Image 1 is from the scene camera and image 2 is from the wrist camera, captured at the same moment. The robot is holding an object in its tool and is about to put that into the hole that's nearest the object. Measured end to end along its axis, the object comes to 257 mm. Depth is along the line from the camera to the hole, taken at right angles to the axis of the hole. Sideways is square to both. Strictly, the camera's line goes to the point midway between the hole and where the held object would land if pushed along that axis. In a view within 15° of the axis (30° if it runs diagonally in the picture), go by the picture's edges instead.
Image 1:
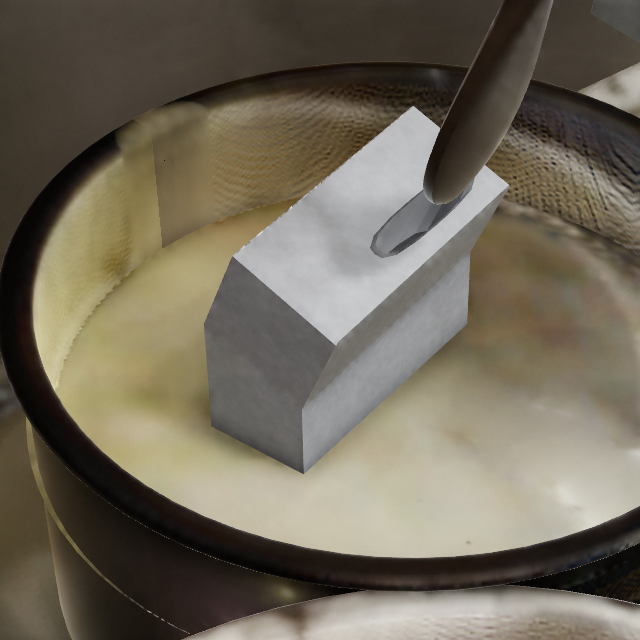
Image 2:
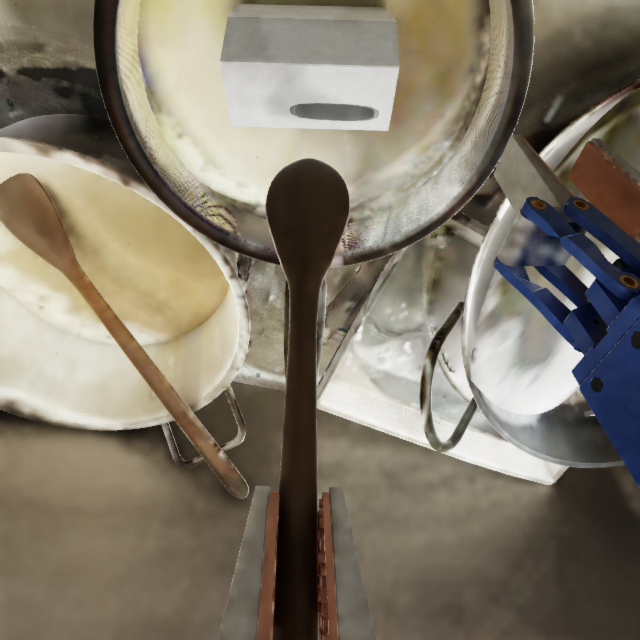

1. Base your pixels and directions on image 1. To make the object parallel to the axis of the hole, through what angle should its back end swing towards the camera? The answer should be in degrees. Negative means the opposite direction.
2
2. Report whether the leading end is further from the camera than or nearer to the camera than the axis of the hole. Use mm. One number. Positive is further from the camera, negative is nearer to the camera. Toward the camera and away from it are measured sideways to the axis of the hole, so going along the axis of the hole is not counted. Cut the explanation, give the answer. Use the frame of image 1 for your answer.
-12.9
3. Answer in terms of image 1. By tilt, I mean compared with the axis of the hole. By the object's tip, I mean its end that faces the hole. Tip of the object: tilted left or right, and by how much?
Right by 4°
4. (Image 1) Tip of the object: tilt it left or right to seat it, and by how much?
Left by 4°
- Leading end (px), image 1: (450, 192)
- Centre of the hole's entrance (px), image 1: (423, 212)
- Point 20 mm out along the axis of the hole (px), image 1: (447, 168)
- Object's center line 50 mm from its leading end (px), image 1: (507, 56)
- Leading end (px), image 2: (309, 161)
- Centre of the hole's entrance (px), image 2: (334, 112)
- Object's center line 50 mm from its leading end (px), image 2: (307, 239)
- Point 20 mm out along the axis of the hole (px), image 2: (333, 141)
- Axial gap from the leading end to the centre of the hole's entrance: 26.3 mm
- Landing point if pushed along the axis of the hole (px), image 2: (311, 122)
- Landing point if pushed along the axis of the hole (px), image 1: (418, 250)
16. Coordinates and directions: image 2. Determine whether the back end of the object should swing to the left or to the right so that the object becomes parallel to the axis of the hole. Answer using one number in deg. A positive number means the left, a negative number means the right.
1
